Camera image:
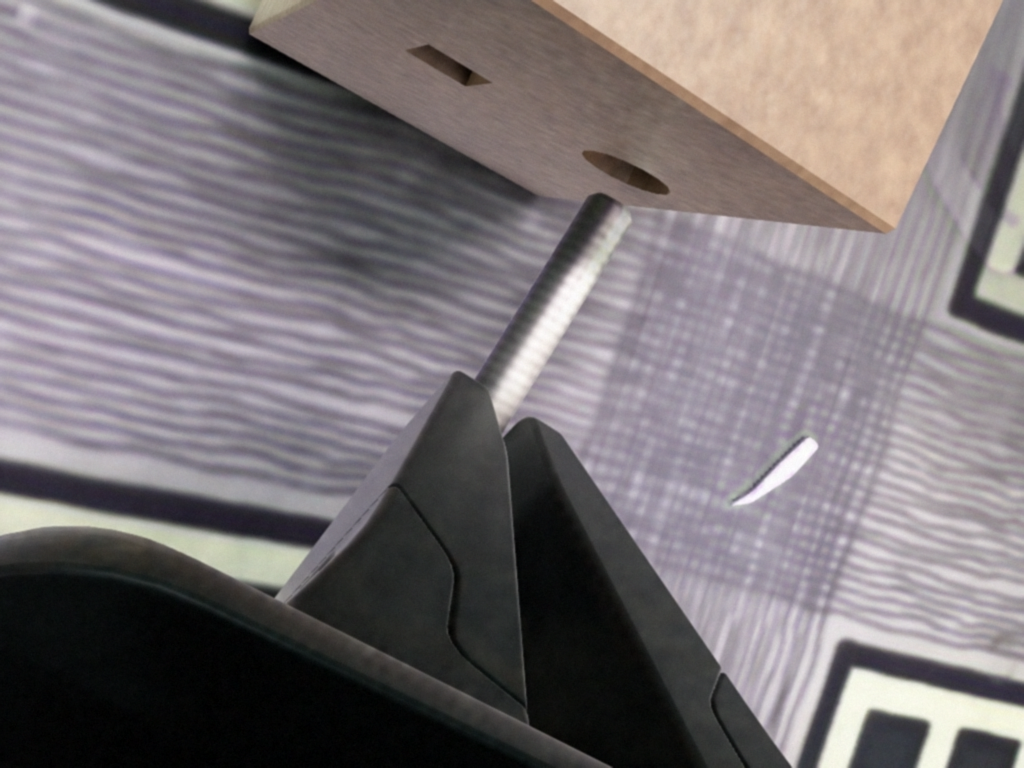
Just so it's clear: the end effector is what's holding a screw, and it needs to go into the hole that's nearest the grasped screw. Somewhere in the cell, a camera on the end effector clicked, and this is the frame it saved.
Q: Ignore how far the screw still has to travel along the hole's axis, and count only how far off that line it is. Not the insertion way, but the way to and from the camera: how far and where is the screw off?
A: 5 mm too far from the camera
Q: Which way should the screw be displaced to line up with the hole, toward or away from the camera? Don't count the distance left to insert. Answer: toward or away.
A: toward
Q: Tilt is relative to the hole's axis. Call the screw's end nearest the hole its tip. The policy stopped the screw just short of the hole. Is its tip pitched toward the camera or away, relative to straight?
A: Its tip is pitched away from the camera.
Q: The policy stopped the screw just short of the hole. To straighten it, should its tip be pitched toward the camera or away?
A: Its tip should be pitched toward the camera.
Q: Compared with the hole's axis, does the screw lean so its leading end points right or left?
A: right
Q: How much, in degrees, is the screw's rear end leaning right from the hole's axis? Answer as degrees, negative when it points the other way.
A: -7
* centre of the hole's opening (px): [625, 172]
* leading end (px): [613, 203]
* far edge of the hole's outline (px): [621, 181]
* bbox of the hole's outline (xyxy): [582, 150, 669, 194]
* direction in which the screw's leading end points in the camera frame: [0.53, -0.85, 0.03]
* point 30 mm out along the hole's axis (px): [499, 443]
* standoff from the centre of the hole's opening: 2 mm
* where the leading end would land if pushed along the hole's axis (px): [623, 183]
